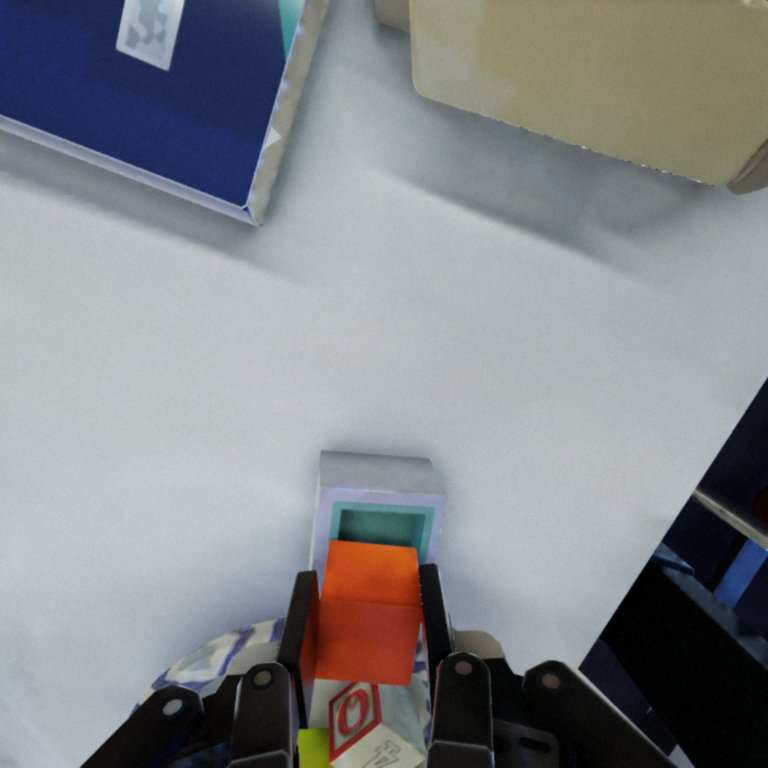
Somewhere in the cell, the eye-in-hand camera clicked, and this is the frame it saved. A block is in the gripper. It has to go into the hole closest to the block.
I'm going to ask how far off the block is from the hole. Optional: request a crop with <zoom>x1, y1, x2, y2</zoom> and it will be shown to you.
<zoom>250, 490, 480, 720</zoom>
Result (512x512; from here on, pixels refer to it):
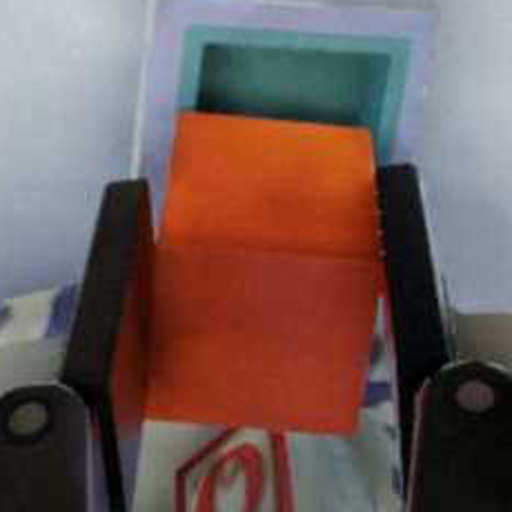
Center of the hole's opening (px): (286, 130)
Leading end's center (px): (263, 197)
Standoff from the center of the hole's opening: 0.8 cm
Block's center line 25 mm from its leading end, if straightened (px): (278, 315)
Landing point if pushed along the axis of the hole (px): (260, 167)
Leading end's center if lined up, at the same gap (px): (291, 159)

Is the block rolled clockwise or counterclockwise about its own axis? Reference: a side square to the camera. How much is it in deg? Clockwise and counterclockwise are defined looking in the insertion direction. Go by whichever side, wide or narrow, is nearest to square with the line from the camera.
Clockwise, 5.1°

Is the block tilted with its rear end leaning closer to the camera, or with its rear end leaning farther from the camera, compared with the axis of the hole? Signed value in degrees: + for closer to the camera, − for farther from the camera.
-0.4

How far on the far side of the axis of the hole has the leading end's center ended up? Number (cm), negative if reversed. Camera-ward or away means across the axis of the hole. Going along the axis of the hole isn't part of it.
0.6

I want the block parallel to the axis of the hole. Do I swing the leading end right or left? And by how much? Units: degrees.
Left, 5.8°

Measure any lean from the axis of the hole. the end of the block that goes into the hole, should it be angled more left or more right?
left

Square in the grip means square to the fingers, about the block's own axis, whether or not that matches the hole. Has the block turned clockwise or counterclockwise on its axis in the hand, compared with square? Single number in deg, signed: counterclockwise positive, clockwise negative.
-10.2
